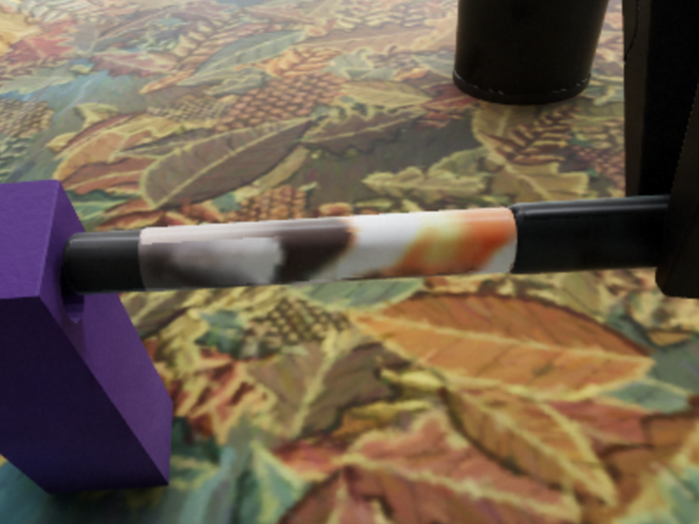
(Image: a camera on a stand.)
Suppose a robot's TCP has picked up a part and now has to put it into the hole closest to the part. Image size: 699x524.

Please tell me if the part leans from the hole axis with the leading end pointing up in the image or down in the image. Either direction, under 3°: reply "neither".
neither
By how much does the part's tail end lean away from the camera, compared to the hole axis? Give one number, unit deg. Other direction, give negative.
0
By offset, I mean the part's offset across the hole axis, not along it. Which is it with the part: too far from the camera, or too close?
Too close to the camera, 3 mm.
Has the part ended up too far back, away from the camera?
No
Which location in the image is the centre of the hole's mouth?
(72, 289)
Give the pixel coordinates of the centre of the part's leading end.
(70, 264)
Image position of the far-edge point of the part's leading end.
(80, 264)
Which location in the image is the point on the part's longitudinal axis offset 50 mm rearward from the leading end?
(327, 250)
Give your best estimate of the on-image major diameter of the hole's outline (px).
66 px
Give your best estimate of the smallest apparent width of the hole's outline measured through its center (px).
23 px
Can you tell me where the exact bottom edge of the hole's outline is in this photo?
(76, 322)
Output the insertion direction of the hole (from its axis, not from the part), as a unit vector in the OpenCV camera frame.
[-1.00, 0.07, 0.04]
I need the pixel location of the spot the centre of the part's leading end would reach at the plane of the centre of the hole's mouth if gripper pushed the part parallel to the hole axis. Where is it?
(63, 265)
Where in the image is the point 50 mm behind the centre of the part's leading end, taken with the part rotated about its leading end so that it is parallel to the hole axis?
(327, 244)
